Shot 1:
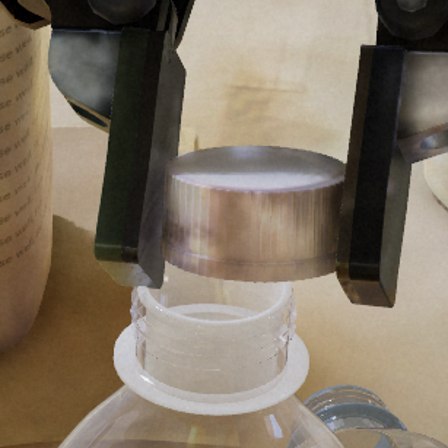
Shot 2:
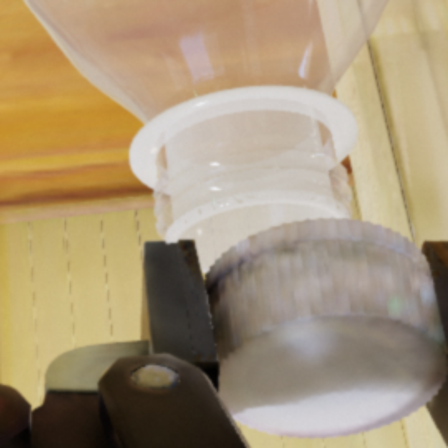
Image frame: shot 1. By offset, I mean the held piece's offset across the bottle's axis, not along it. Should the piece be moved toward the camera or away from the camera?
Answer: away from the camera

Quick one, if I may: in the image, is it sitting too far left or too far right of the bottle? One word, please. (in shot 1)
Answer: right

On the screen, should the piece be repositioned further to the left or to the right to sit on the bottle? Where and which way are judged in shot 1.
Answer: It should be repositioned further to the left.

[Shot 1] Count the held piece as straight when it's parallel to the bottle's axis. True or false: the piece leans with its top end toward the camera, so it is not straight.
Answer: False

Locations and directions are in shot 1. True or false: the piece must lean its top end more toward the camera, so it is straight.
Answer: True

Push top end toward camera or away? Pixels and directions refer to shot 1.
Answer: toward
